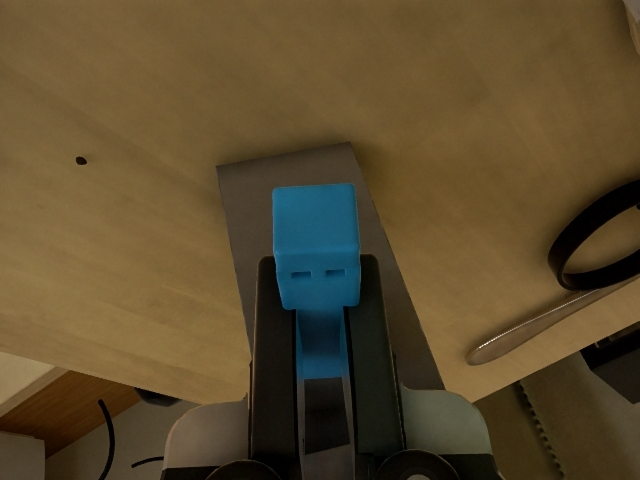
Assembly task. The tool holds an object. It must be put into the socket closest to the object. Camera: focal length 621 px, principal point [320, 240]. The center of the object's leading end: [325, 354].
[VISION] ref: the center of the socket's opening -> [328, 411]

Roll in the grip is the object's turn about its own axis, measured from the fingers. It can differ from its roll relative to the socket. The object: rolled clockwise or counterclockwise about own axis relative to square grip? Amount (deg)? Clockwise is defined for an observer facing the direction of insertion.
counterclockwise, 1.0 degrees
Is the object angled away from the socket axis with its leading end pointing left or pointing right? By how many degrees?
right, 0.5 degrees
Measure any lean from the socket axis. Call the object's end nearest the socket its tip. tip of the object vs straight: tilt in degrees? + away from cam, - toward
+9.1°
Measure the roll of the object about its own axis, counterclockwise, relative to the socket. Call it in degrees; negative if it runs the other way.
-10.5
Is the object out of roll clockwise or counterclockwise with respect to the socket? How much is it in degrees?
clockwise, 10.5 degrees
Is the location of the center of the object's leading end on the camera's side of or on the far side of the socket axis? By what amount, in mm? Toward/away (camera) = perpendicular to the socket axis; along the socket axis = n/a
far side, 11.9 mm
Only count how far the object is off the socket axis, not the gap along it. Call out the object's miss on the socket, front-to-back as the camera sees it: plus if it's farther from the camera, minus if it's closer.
+11.9 mm
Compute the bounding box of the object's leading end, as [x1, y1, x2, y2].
[296, 328, 355, 381]
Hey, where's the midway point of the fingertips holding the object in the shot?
[321, 287]
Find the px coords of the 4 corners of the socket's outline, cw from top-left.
[282, 386], [356, 369], [376, 437], [297, 456]
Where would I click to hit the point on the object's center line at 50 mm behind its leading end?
[319, 254]
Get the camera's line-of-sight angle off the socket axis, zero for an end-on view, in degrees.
21.7 degrees
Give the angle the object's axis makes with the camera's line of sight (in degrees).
17.6 degrees
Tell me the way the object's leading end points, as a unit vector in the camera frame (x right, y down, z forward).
[0.02, 0.47, 0.88]
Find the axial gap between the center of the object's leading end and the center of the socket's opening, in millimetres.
3.3 mm
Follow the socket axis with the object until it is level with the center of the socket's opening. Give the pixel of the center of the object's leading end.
[325, 361]
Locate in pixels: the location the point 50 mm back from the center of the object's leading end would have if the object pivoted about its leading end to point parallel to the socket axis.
[321, 211]
